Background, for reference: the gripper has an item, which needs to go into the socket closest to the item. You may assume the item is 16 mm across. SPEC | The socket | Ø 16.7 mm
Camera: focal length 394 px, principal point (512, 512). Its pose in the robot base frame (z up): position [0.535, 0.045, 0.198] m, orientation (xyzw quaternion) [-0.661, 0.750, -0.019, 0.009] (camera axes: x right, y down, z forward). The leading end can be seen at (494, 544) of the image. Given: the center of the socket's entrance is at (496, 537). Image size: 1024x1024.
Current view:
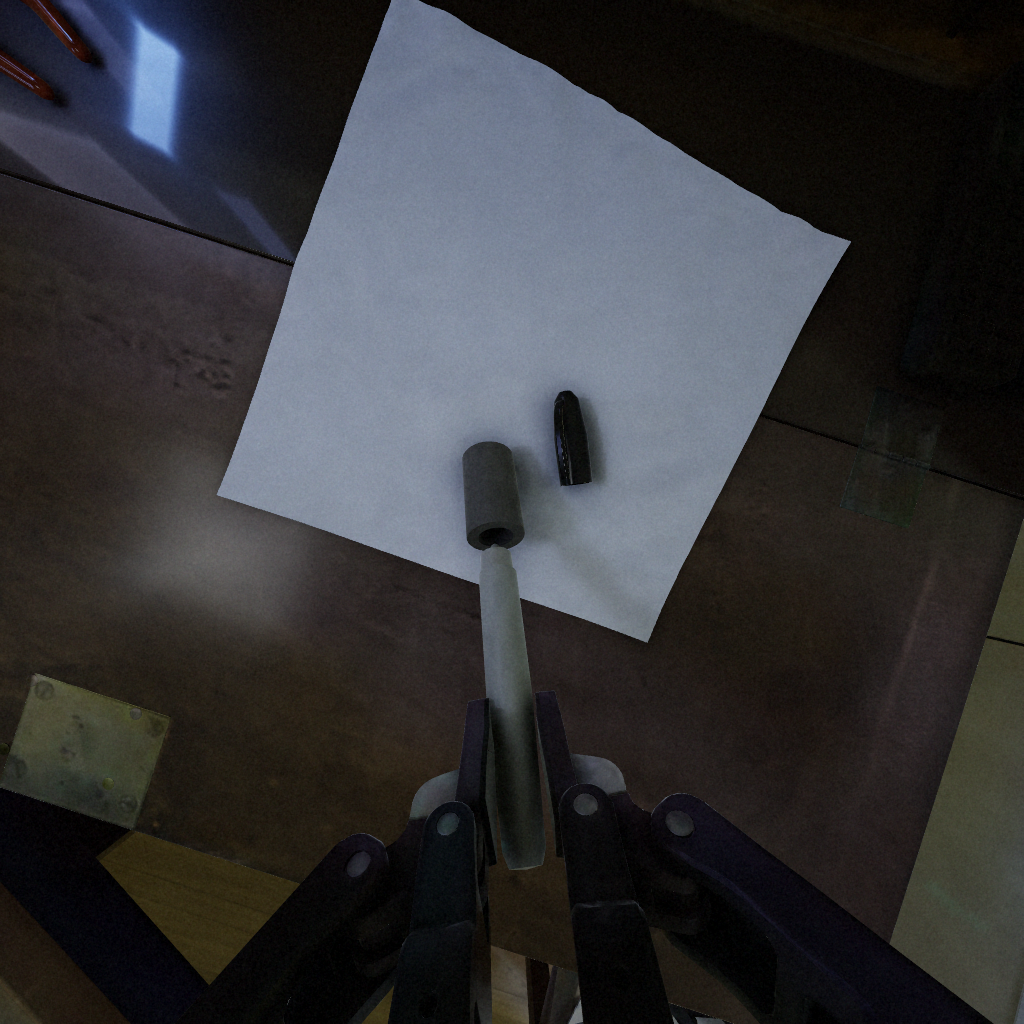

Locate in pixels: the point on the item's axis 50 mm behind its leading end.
(504, 653)

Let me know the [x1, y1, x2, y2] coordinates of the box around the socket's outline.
[478, 527, 513, 546]

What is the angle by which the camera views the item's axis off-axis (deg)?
52°

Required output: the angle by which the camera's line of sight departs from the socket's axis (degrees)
59°

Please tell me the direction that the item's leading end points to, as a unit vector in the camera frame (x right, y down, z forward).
[-0.10, -0.74, 0.67]

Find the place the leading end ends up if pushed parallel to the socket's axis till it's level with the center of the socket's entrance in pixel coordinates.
(493, 533)

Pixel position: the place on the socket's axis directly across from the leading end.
(497, 548)

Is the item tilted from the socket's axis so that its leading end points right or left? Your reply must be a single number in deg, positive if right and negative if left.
0

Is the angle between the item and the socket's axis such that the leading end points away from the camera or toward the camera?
Away

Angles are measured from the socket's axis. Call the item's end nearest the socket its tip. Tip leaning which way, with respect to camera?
Away from the camera.

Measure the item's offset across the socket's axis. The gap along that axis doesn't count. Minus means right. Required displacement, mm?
-0.9 mm

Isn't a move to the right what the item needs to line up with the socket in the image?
Yes

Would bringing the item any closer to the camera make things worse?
Yes

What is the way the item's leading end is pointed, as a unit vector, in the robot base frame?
[0.77, 0.00, -0.64]

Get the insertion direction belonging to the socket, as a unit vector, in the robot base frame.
[0.85, 0.00, -0.53]
